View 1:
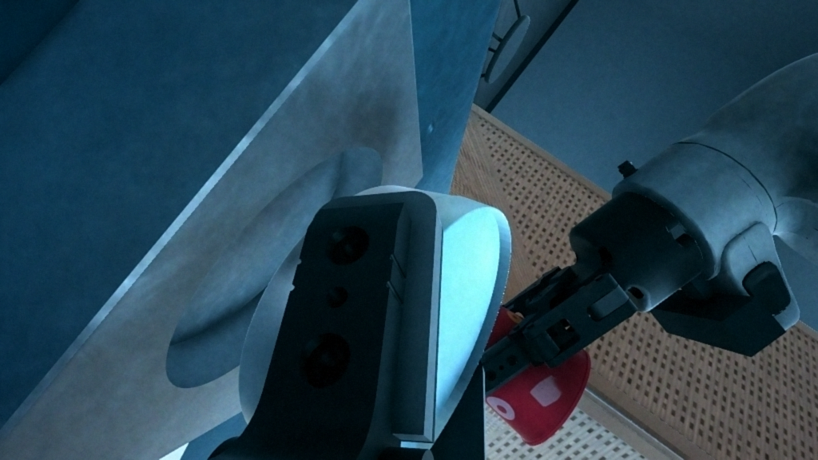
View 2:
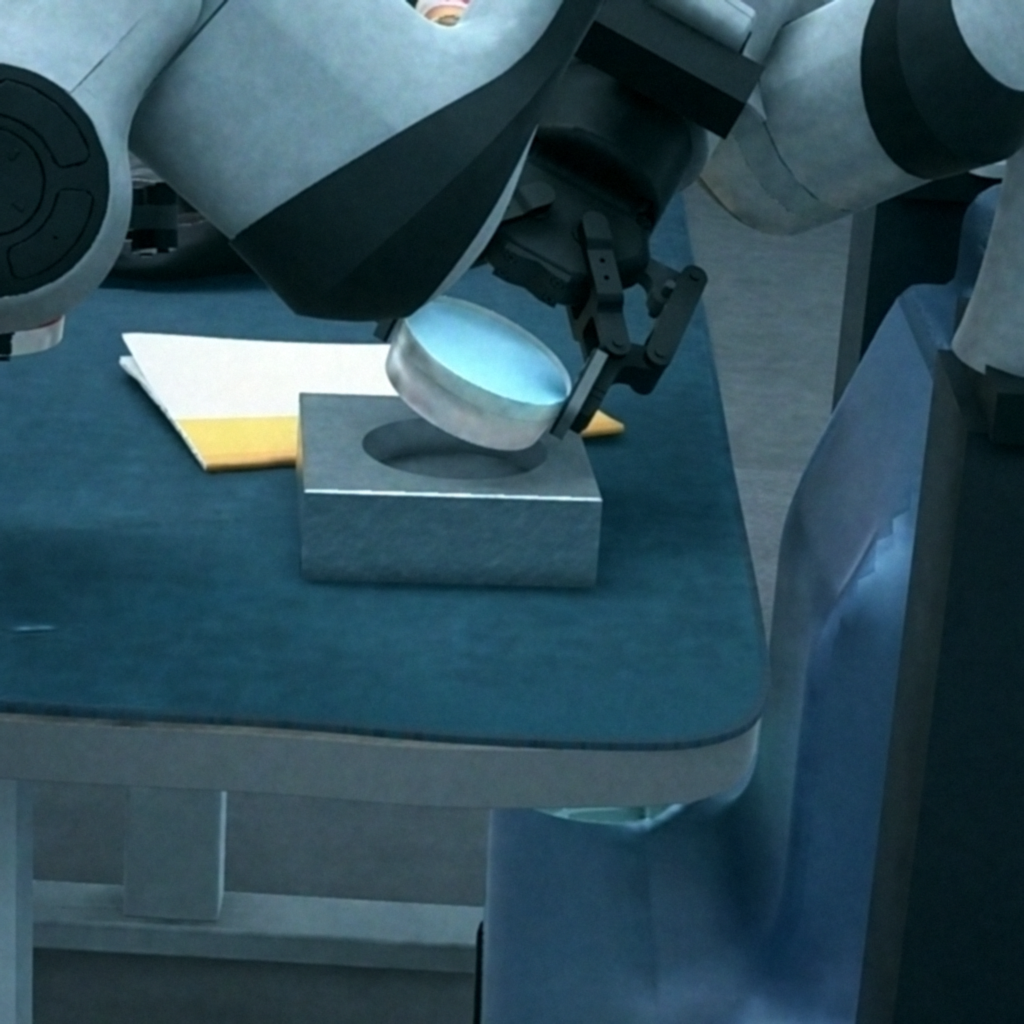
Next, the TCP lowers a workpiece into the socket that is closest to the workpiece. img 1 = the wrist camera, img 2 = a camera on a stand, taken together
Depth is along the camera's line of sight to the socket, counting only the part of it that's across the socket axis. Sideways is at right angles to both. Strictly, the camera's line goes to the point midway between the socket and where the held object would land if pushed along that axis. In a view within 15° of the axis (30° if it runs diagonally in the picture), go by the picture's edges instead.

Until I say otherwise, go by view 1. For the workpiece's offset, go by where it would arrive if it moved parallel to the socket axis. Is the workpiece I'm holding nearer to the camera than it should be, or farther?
It's nearer than it should be.
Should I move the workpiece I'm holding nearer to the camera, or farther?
I should move it farther.
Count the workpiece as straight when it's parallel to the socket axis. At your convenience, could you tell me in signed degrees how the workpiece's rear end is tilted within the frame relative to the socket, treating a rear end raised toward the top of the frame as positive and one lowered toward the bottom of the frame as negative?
+6°
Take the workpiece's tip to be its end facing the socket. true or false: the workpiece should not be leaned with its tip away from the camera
true
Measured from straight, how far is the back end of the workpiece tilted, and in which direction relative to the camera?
23°, toward the camera
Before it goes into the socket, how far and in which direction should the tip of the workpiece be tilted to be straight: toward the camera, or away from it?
23° toward the camera
